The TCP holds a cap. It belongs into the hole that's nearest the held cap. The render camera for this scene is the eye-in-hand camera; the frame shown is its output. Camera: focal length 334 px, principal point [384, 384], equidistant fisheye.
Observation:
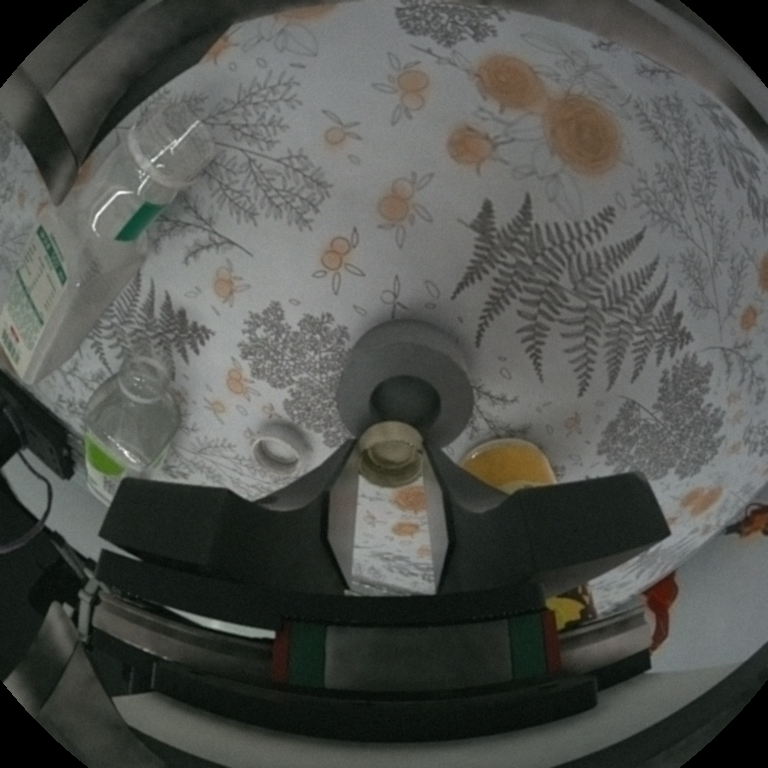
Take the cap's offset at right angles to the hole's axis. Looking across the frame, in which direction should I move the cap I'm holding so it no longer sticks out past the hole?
To the right.

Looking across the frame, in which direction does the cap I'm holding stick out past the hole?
To the left.

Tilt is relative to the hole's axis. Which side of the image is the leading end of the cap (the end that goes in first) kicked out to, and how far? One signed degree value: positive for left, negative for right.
3°

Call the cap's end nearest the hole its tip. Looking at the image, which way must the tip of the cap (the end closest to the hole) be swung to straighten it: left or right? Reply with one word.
right

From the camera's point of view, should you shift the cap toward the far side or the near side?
The near side

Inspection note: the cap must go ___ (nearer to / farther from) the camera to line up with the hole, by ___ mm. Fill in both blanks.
Nearer to, 19.4 mm
